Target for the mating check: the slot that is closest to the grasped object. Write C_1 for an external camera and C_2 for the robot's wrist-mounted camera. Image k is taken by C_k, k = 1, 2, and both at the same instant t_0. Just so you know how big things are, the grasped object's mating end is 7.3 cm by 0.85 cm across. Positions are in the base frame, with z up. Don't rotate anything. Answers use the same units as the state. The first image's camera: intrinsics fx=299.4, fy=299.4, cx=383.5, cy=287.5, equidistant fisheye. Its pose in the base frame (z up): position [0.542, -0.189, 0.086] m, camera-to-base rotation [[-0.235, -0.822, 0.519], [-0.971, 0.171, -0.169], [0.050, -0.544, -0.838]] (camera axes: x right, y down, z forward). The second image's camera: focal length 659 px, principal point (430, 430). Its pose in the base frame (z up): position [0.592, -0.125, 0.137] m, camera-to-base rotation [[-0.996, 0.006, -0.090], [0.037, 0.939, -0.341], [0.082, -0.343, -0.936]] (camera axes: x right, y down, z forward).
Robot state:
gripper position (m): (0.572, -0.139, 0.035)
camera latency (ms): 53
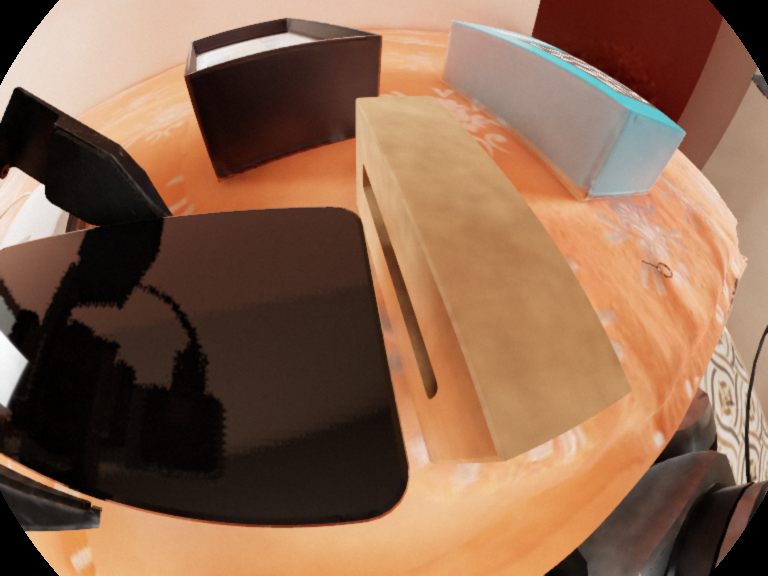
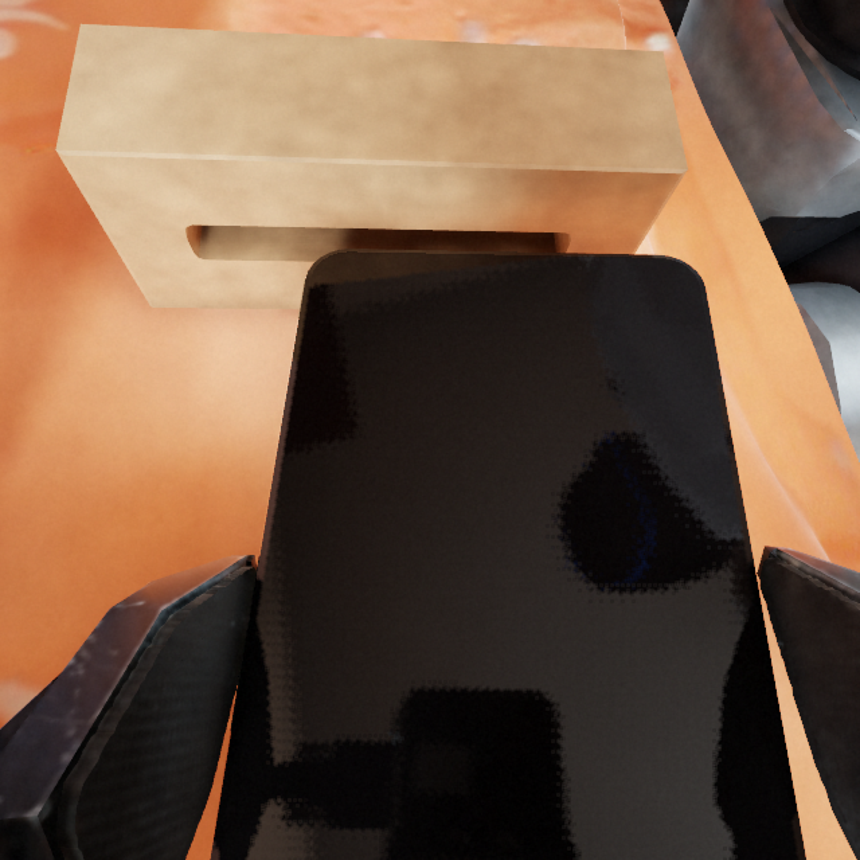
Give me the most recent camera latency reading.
53 ms

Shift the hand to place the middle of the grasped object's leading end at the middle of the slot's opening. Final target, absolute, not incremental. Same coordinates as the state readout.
(0.594, -0.147, 0.028)

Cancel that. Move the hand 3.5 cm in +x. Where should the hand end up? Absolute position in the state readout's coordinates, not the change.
(0.607, -0.139, 0.035)
